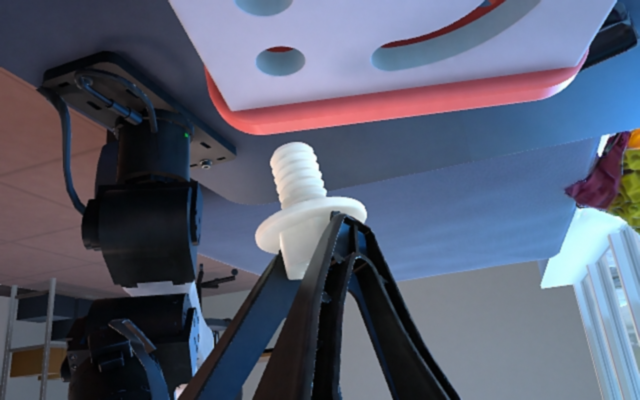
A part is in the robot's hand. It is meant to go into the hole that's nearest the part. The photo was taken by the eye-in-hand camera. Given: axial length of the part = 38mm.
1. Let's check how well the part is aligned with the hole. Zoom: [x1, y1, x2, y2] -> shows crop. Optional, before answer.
[150, 30, 470, 350]
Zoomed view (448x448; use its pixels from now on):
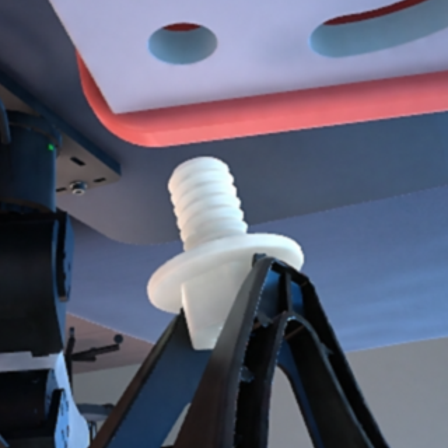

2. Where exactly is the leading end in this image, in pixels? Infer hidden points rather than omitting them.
[197, 170]

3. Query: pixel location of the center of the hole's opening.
[182, 44]

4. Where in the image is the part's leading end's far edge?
[199, 184]

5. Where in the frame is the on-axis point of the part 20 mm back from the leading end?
[219, 249]

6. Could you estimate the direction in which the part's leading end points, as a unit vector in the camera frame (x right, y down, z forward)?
[-0.25, -0.88, 0.41]

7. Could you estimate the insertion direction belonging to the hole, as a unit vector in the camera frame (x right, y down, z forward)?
[-0.09, -0.94, 0.34]

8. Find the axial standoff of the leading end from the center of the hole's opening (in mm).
26.7

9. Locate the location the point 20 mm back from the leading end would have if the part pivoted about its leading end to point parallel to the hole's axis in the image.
[204, 255]

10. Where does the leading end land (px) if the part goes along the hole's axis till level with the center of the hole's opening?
[189, 67]

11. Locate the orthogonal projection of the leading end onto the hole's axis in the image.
[190, 152]

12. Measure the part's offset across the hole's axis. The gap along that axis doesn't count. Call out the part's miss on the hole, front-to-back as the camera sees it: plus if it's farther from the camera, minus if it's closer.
+8.8 mm

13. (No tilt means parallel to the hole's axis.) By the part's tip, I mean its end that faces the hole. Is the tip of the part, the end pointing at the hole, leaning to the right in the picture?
No

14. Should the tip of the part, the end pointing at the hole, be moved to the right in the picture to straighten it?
Yes

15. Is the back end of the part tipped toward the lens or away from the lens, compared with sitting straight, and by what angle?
Toward the lens, 5°
